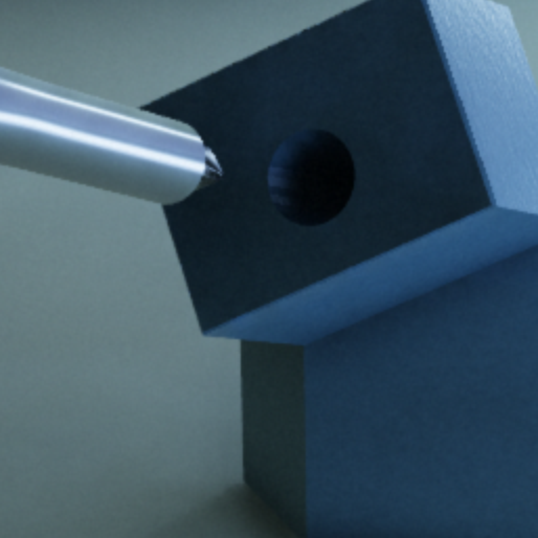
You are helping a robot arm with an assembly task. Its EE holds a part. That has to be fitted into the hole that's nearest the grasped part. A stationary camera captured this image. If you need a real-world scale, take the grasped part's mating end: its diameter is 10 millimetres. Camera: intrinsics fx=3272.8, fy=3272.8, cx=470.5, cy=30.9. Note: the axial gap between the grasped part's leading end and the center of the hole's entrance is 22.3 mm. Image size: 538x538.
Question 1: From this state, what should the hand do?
Tilt the part's back end 2° down in the image and 4° closer to the camera, pivoting on its leading end. Move the part 2 mm up in the image. Then slide it straight in.

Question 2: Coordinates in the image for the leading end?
(220, 176)

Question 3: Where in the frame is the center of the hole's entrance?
(311, 177)

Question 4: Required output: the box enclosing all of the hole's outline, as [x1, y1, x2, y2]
[267, 129, 354, 225]

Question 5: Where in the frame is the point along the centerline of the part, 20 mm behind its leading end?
(130, 151)

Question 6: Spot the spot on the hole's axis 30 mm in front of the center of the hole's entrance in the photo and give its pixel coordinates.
(198, 155)

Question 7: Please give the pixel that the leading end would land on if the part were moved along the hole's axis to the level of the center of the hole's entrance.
(303, 192)
